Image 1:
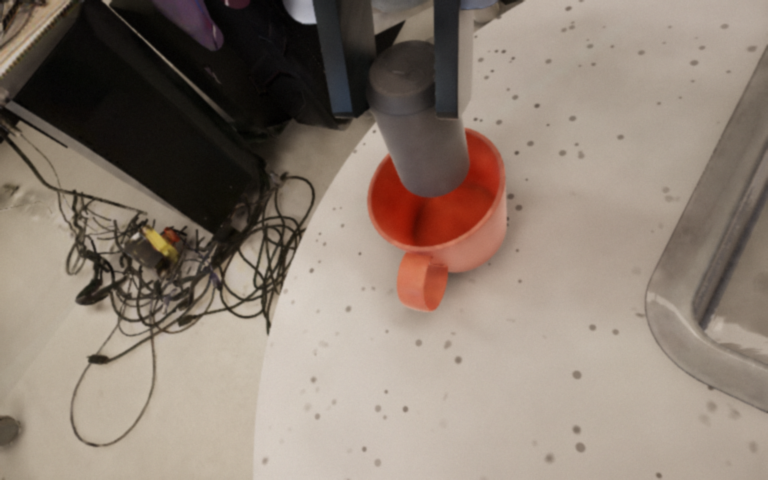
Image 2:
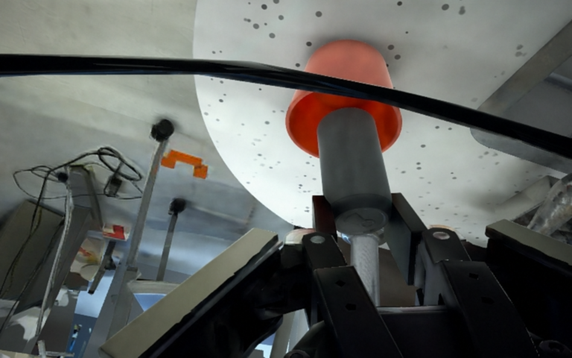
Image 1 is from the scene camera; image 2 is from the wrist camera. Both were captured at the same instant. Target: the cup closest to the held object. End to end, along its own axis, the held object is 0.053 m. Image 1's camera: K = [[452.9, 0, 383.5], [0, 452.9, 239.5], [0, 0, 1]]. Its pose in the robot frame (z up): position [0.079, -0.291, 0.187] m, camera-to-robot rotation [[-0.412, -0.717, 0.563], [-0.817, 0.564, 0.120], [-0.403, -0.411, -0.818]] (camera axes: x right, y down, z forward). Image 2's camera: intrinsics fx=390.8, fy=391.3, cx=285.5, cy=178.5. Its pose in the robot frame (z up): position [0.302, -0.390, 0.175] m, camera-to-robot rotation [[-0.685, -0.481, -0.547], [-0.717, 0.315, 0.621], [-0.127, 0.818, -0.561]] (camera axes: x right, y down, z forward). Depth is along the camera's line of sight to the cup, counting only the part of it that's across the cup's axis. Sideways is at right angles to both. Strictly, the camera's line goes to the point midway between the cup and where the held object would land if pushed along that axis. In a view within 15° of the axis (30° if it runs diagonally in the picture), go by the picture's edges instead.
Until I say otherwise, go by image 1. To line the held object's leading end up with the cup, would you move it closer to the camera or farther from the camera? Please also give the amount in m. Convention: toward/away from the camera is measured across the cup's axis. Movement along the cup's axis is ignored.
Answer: closer, 0.0032 m

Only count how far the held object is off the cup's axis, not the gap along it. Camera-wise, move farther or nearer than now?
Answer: Nearer

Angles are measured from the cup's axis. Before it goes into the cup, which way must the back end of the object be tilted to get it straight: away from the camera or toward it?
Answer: The back end must be tilted 4° away from the camera.

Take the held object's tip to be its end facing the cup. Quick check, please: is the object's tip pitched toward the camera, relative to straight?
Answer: No

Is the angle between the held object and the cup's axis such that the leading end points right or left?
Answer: left

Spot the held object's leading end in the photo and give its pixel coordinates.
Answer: [434, 169]

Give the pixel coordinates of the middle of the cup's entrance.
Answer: [431, 184]

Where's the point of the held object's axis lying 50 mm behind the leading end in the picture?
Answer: [407, 75]

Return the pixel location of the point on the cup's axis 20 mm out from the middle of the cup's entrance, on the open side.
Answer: [414, 156]

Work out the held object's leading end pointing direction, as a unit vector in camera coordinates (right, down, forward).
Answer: [0.26, 0.42, 0.87]

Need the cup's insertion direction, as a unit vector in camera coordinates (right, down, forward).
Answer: [0.40, 0.41, 0.82]

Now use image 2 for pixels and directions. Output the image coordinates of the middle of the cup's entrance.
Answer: [342, 127]

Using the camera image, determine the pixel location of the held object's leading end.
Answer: [345, 126]

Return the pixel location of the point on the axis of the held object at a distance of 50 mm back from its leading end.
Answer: [359, 215]

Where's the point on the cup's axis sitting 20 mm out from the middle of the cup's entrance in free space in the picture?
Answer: [340, 159]

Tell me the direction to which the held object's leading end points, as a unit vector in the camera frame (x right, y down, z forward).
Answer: [-0.02, -0.80, 0.59]

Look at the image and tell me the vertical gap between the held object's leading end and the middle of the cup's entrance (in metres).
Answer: 0.0033 m

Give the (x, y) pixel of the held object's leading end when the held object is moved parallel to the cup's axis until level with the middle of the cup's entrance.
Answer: [345, 121]

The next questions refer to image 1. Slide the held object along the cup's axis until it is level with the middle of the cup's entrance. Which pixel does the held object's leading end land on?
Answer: [437, 173]

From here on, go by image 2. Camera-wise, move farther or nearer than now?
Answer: Farther
